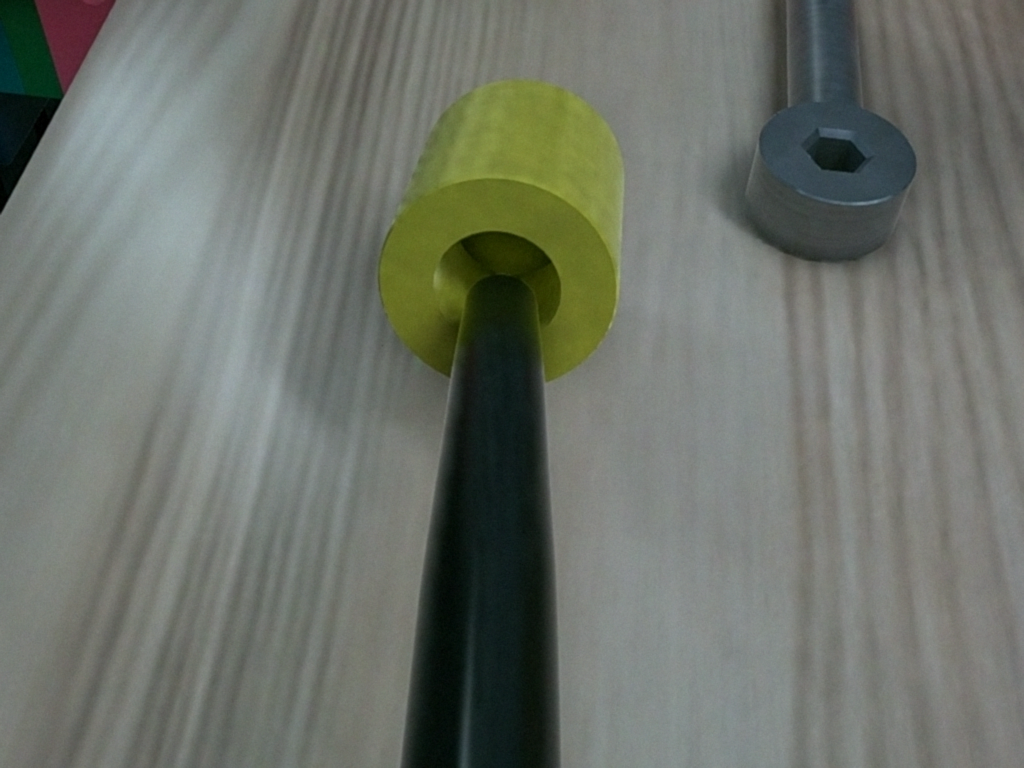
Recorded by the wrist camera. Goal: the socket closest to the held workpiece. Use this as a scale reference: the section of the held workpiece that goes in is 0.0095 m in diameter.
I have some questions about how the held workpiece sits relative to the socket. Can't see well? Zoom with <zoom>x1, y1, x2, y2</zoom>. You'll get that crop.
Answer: <zoom>360, 150, 710, 500</zoom>
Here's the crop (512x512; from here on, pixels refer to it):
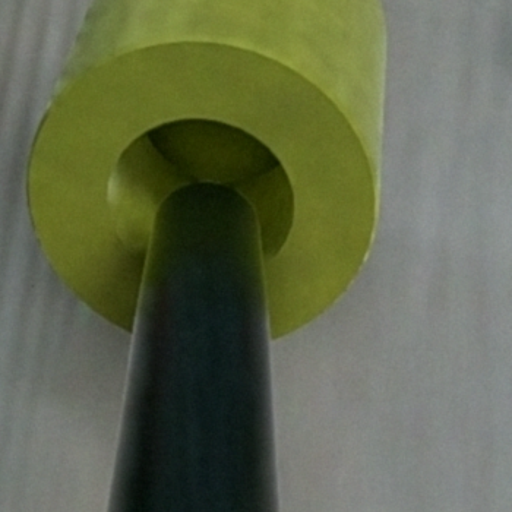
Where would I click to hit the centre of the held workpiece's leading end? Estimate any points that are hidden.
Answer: [206, 213]
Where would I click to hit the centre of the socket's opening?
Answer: [200, 203]
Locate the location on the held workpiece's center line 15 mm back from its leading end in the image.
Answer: [201, 329]
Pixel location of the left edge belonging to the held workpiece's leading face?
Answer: [156, 205]
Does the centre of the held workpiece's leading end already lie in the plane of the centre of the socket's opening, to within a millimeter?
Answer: Yes
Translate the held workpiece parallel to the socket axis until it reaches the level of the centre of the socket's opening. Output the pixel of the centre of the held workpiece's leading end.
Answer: [207, 211]
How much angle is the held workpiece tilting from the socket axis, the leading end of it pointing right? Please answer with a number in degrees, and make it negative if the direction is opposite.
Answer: -5
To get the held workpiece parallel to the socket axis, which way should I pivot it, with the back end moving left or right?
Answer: Left
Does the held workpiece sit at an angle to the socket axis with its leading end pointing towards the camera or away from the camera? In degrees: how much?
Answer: 3° towards
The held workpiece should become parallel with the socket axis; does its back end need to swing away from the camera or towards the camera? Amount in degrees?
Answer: 3° towards
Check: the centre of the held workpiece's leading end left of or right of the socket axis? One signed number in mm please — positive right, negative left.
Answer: 0.6
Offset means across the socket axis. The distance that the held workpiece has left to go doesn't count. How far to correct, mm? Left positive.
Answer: 0.6 mm
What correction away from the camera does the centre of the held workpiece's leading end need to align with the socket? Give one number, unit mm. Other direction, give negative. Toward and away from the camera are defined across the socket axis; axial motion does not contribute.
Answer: -0.5
